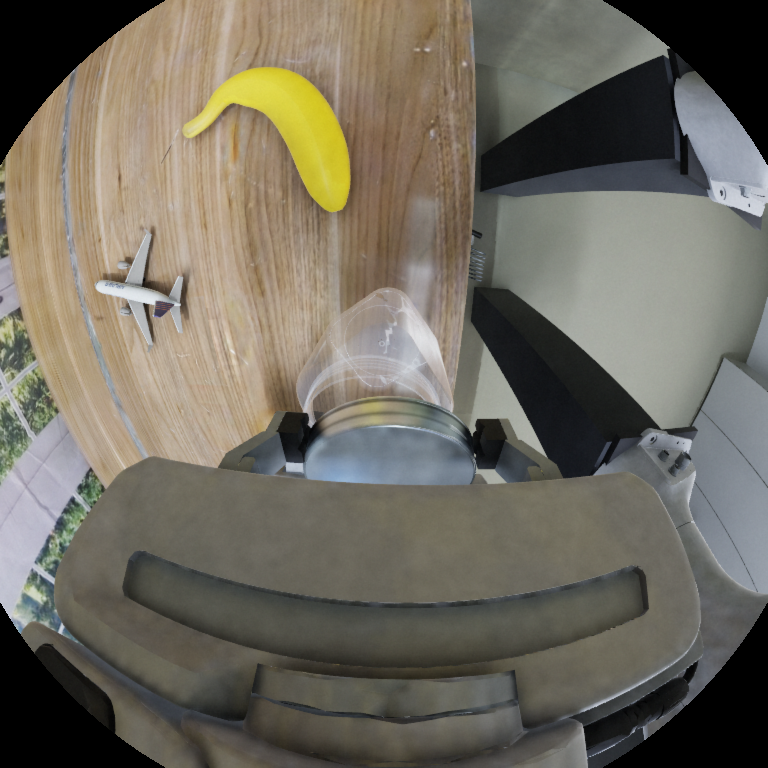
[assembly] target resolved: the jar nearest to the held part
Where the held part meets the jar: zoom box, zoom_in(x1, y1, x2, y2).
zoom_in(200, 250, 550, 600)
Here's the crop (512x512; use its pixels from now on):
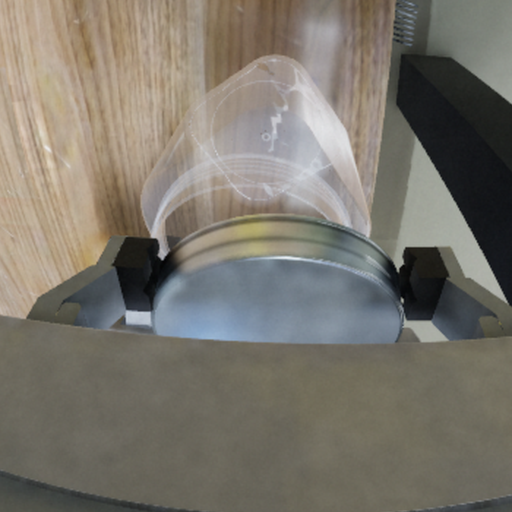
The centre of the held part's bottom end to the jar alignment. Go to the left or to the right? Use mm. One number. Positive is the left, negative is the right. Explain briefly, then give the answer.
Leading end at [277, 301], jar at [248, 274]
Gap along the axis ≈ 13.2 mm
Pushed straight on, it lands at [278, 275]
Its miss has a component of 30.4 px to the right
Scale that way ≈ 2.73 px/mm
Offset = 30.4 / 2.73 = 11.1 mm
Answer: 11.1
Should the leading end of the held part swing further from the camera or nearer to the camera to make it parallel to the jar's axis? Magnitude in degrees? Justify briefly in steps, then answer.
Leading end at [277, 301]
10 mm back along its center line: [277, 325]
If it were straight, that would be at [276, 322]
The difference has a component of 3.6 px further from the camera
At about 2.05 px/mm, that's 3.6 / 2.05 = 1.8 mm
Its back end leans asin(1.8 / 10) = 10° that way, so its leading end points nearer to the camera
Answer: 10 deg further
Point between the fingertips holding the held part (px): [281, 257]
